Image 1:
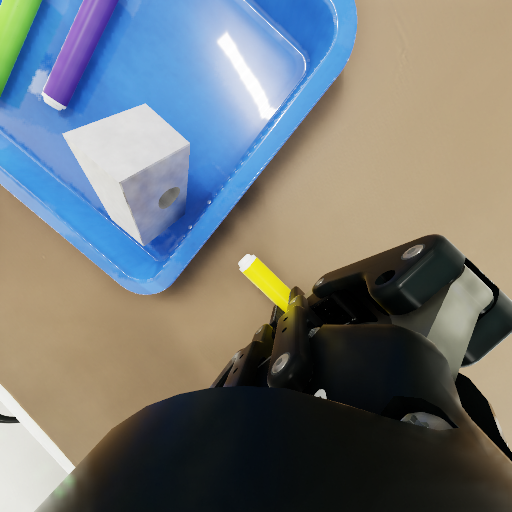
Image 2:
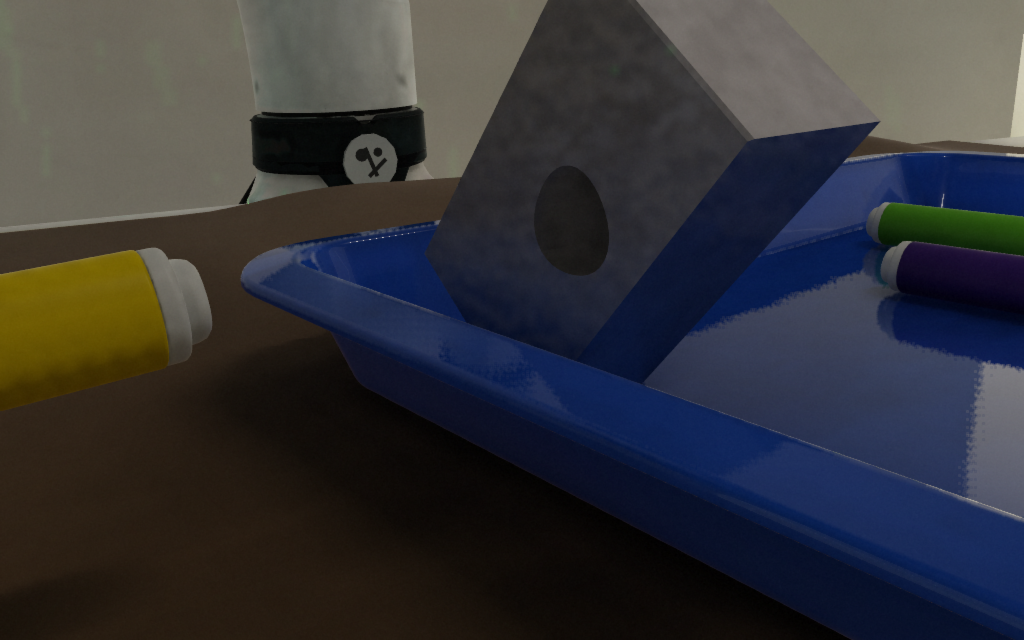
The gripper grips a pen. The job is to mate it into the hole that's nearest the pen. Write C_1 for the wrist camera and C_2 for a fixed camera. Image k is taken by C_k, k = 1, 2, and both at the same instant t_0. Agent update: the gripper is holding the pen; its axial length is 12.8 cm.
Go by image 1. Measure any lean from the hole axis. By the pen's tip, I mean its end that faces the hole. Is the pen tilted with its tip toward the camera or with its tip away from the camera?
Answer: It's tilted 3° with its tip toward the camera.
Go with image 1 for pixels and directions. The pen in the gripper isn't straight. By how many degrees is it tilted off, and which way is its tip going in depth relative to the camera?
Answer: 3°, tip toward the camera
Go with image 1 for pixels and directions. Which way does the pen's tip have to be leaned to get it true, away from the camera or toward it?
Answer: Away
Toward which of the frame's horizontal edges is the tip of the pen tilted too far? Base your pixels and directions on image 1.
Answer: Toward the top edge
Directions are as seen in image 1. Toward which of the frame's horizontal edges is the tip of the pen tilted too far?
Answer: Toward the top edge
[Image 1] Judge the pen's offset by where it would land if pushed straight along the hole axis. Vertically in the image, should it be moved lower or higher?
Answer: Lower
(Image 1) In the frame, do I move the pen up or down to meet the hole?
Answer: down
